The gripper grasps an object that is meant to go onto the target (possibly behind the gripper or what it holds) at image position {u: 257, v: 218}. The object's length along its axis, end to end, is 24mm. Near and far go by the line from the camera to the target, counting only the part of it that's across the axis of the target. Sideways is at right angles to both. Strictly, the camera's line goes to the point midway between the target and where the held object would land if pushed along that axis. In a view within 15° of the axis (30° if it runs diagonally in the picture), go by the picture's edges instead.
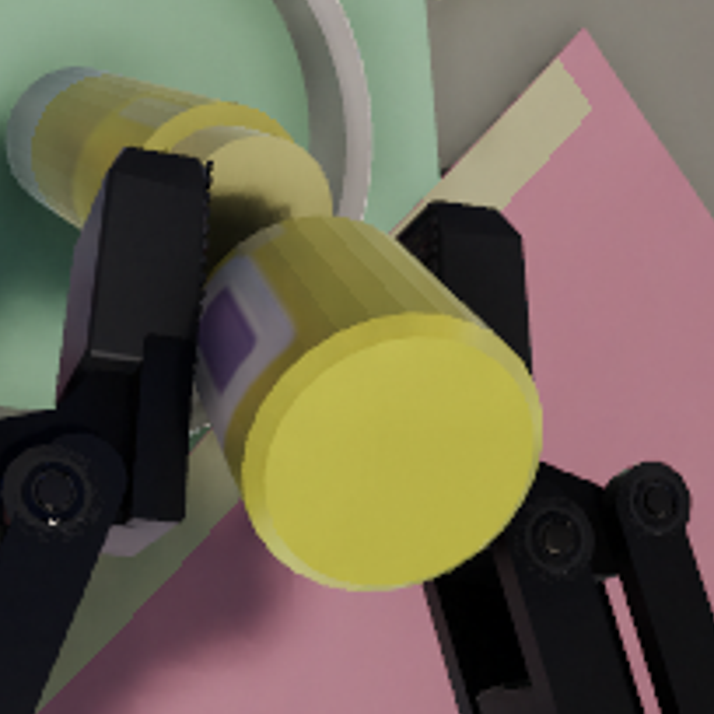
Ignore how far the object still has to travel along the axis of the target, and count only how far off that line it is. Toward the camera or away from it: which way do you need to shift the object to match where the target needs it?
Away
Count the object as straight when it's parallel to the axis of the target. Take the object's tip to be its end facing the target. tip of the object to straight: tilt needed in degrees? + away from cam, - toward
-7°
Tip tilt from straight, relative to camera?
7° away from the camera.
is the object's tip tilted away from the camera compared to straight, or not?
yes
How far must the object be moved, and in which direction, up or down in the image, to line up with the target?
7.3 mm up
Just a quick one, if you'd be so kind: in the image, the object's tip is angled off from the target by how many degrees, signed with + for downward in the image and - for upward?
-10°
